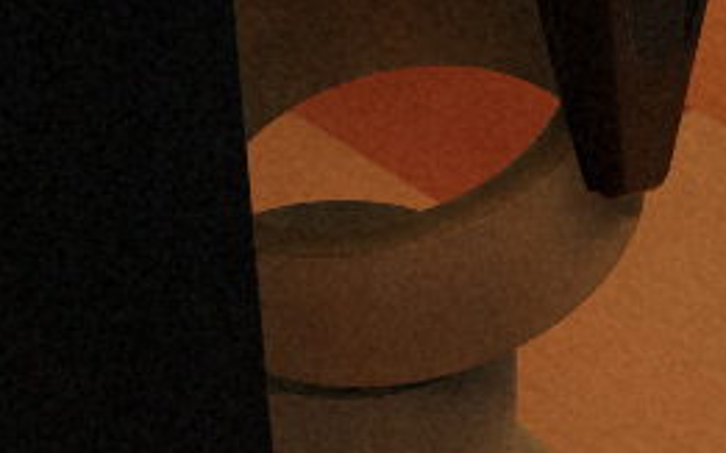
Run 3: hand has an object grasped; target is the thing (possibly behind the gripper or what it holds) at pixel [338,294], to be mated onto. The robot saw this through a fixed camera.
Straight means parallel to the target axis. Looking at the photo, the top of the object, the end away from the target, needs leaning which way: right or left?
right
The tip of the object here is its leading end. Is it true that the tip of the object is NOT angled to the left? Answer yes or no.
yes
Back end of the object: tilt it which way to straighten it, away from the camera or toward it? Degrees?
Away from the camera, 11°
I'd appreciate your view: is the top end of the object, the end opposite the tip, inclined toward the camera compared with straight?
Yes
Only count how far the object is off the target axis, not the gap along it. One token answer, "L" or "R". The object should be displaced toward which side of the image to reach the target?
L
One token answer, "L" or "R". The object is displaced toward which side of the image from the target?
R
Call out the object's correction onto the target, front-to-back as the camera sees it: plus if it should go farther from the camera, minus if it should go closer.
-4.2 mm
